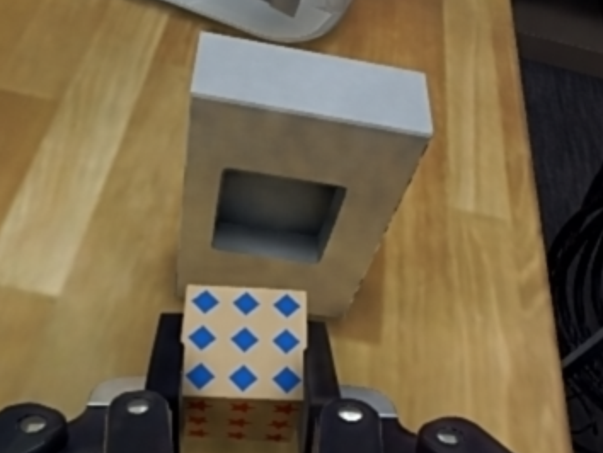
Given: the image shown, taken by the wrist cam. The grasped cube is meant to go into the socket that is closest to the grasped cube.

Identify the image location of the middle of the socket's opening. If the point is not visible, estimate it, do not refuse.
[275, 220]
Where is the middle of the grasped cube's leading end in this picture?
[245, 314]
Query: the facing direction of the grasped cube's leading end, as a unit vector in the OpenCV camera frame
[0.04, -0.89, 0.46]
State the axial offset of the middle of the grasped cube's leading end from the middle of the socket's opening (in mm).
29 mm
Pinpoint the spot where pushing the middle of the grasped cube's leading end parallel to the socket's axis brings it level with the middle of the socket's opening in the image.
[251, 233]
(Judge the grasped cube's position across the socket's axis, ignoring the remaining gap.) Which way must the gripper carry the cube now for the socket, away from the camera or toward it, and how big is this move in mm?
Toward the camera, 6 mm.
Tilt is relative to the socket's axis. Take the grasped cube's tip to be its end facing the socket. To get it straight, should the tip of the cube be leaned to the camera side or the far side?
Lean it 5° to the far side.
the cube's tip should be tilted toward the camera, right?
no
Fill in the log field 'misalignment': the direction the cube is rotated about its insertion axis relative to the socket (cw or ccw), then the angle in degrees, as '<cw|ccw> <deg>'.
ccw 5
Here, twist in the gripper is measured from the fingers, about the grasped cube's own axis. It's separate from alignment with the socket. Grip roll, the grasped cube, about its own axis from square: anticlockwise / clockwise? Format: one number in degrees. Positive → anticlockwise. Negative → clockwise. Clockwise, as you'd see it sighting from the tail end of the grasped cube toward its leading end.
-1
